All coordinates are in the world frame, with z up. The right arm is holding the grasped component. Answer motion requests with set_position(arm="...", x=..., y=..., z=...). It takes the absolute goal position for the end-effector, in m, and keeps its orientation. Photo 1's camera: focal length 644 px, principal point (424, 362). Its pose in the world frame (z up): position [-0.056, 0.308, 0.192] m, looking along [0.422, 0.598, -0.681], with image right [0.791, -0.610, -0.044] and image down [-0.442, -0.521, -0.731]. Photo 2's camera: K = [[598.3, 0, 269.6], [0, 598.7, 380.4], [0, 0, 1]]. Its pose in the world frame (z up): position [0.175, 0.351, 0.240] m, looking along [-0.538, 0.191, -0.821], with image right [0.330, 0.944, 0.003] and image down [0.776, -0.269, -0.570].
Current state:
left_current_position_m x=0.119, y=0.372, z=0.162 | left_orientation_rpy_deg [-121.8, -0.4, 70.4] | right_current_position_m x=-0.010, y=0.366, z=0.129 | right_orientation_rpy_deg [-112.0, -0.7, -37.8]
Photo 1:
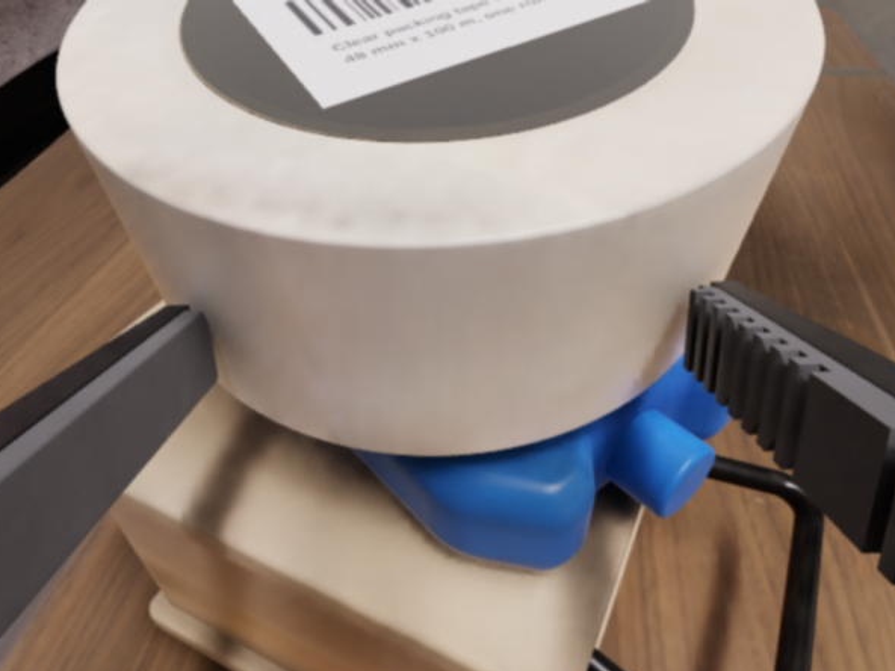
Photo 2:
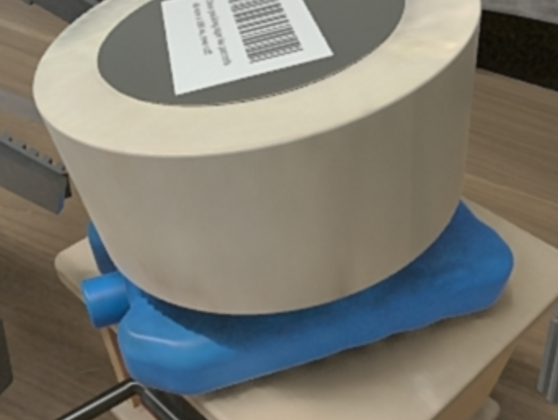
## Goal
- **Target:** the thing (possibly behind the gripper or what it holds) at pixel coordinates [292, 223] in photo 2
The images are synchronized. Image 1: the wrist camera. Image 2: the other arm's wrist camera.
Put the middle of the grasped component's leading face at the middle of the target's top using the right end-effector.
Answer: set_position(arm="right", x=-0.006, y=0.371, z=0.114)

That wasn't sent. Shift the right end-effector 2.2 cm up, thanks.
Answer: set_position(arm="right", x=-0.010, y=0.366, z=0.151)

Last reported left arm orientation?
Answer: [-121.8, -0.4, 70.4]
